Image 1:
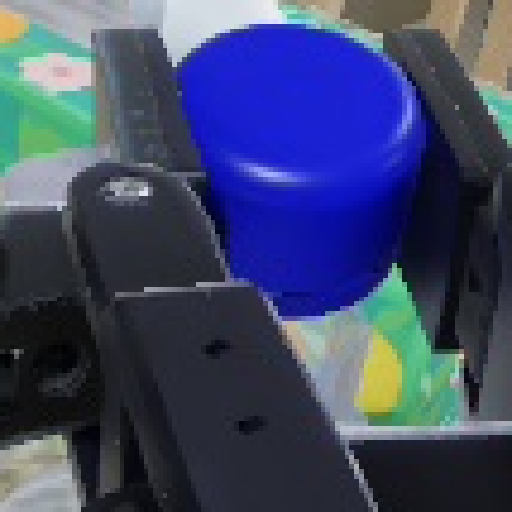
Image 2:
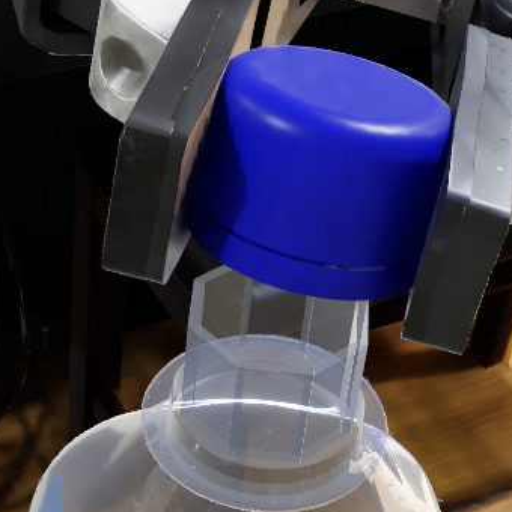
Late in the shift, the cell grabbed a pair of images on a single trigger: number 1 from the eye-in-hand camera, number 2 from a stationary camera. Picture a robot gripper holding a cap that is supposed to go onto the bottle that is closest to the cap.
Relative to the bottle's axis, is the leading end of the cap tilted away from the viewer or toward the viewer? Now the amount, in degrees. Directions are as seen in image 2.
14° toward
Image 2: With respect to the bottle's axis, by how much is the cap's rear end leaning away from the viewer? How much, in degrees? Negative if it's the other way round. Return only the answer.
+14
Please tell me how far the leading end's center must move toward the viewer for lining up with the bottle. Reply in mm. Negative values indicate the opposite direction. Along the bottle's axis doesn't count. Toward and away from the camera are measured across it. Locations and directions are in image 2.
-0.5
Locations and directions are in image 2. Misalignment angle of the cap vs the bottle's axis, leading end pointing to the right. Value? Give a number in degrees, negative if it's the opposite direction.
-5
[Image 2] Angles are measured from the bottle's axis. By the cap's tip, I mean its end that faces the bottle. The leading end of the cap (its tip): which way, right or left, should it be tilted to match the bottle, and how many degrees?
Right, 5°
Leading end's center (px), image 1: [275, 226]
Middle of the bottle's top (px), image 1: [276, 310]
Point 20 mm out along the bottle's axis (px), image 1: [303, 165]
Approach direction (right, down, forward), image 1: [-0.05, 0.87, 0.49]
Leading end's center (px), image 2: [305, 242]
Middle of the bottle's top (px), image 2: [280, 310]
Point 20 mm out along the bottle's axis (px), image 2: [298, 181]
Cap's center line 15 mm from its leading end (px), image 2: [334, 128]
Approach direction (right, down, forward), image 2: [-0.16, 0.75, 0.64]
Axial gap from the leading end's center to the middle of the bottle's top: 11.6 mm
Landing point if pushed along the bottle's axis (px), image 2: [294, 315]
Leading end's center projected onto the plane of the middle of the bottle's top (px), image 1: [260, 308]
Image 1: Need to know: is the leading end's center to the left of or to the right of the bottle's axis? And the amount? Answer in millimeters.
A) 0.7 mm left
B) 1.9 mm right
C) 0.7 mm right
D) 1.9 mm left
D
